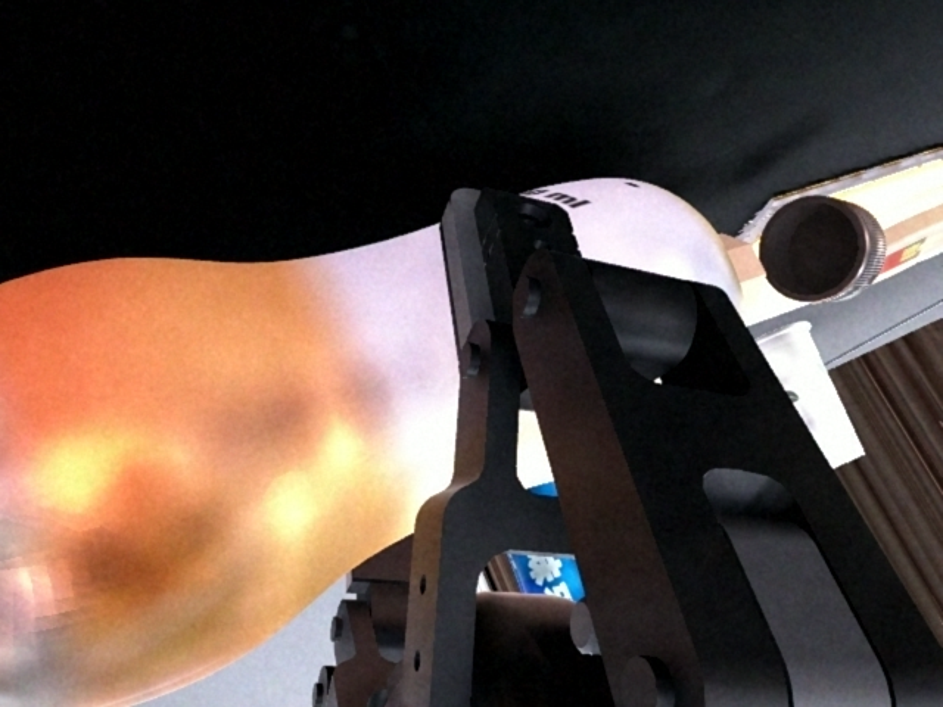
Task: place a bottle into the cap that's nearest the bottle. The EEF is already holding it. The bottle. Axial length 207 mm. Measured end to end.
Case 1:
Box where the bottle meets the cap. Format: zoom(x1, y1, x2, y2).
zoom(580, 110, 900, 430)
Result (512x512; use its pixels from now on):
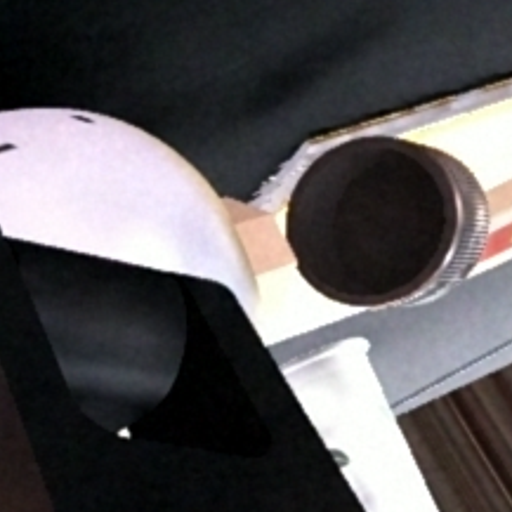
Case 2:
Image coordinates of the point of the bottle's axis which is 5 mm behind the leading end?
[219, 269]
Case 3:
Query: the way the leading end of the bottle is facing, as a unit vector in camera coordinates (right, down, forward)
[0.75, -0.23, 0.62]
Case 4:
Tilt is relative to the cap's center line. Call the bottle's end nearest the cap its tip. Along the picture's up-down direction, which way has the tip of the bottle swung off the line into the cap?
Upward
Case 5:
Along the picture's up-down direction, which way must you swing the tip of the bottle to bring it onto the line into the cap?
Downward
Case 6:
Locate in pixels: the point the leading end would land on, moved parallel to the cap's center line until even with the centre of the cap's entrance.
[261, 266]
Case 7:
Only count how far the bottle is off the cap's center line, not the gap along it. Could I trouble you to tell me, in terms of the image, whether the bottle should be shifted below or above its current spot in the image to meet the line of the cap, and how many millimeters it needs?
Above, 9.8 mm
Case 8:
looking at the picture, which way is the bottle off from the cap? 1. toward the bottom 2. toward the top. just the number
1
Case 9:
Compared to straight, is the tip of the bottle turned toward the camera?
Yes
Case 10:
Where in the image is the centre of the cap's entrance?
[367, 222]
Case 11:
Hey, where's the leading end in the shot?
[234, 265]
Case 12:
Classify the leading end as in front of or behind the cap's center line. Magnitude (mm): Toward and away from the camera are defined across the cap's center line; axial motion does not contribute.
Behind, 18.7 mm
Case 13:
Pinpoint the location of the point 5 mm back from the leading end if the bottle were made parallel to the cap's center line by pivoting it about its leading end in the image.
[221, 264]
